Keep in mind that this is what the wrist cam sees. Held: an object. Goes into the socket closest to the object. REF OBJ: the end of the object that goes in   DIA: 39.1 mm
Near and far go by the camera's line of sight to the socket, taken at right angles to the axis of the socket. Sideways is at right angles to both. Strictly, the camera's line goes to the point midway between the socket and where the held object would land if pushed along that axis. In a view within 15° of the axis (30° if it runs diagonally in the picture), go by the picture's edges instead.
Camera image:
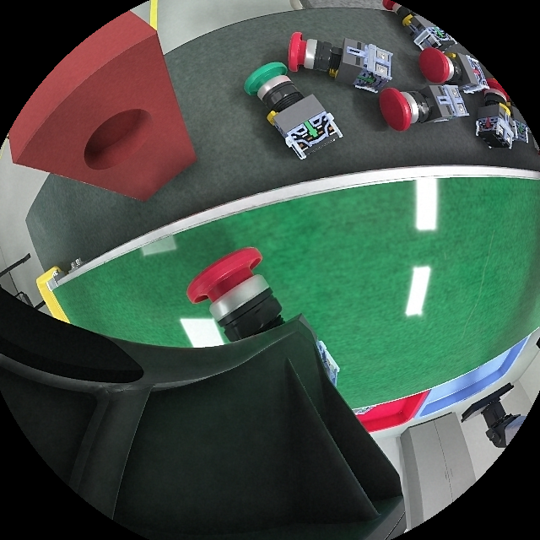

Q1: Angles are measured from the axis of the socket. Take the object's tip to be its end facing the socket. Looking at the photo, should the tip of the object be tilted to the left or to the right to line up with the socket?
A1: To the left.
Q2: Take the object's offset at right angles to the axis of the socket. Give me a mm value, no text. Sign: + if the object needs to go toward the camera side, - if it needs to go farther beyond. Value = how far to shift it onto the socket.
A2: 1.7
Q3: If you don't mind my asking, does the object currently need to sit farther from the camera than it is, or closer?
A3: closer
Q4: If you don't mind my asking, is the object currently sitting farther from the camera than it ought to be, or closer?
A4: farther
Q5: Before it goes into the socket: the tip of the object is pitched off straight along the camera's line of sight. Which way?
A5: Away from the lens
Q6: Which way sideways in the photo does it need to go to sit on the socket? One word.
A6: left
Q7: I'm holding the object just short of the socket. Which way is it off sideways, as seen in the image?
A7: Right.
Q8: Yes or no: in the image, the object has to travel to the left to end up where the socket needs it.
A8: Yes
